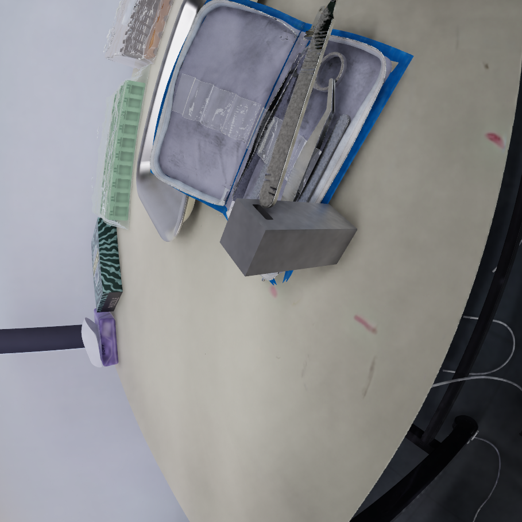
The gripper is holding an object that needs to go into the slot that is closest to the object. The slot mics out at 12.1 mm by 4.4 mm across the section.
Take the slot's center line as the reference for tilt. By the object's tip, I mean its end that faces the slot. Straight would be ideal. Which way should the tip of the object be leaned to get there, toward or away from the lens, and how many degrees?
Away from the lens, 19°
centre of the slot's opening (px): (262, 211)
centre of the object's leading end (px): (264, 207)
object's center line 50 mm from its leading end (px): (299, 98)
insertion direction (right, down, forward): [-0.40, 0.78, 0.48]
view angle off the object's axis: 85 degrees
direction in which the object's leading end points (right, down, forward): [-0.30, 0.93, 0.20]
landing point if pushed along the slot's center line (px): (263, 212)
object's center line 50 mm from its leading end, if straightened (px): (314, 99)
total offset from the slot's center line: 0.1 mm
